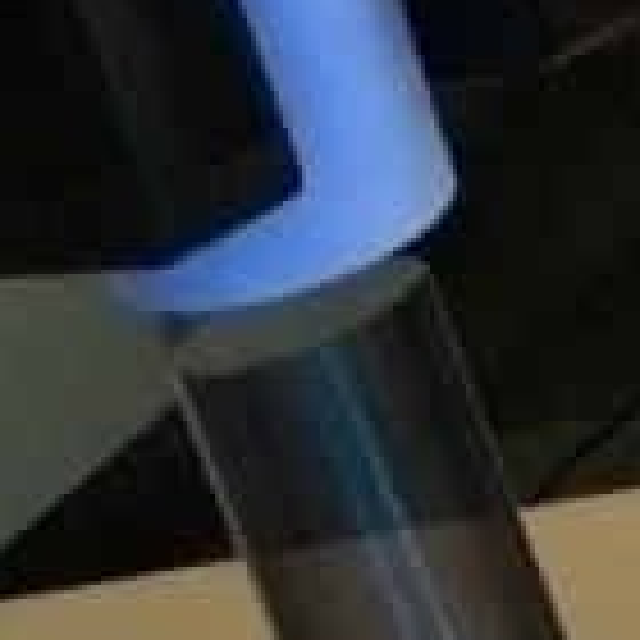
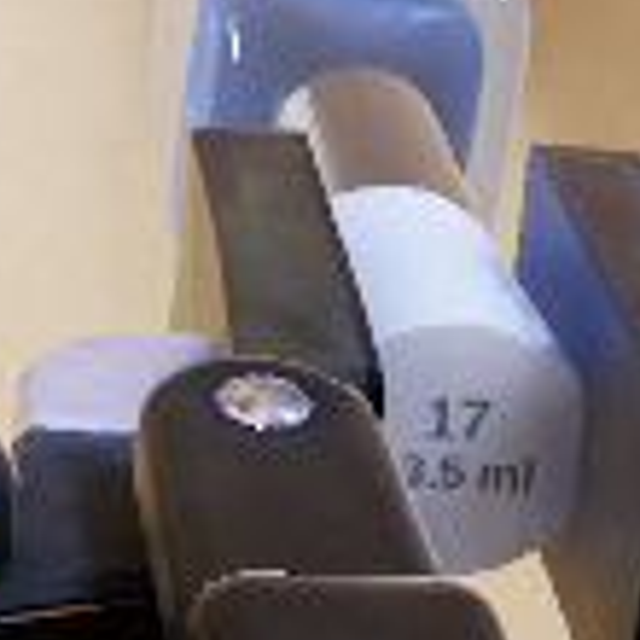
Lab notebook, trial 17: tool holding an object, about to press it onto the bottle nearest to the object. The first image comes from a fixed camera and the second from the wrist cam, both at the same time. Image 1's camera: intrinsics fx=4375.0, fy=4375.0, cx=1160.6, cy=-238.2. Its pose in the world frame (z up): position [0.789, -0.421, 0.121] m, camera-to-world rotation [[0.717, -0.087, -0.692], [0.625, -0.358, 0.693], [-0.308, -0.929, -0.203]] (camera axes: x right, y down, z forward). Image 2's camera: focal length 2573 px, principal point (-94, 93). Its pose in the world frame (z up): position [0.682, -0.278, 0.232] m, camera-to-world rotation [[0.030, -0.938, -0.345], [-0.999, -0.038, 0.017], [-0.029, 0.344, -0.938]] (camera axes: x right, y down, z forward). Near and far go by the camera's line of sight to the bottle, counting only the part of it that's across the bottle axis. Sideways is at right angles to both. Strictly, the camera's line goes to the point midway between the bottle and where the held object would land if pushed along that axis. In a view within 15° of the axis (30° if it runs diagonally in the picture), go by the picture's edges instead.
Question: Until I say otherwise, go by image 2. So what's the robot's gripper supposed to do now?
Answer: Tilt the object's rear end 3° to the left and 6° further from the camera, pivoting on its leading end. Move the object 1.9 mm to the right. Then push it straight on.
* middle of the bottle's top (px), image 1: (296, 313)
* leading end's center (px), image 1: (285, 234)
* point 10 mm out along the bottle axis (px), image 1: (223, 126)
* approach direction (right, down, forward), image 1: [0.31, 0.93, 0.20]
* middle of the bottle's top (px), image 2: (401, 272)
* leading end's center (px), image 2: (383, 305)
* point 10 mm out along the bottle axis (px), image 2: (424, 334)
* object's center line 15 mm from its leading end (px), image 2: (420, 378)
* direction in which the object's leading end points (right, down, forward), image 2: [0.03, -0.23, 0.97]
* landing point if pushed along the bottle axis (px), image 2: (376, 284)
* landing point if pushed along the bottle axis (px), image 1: (310, 298)

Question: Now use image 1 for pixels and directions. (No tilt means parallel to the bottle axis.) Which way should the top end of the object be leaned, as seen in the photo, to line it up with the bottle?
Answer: Left
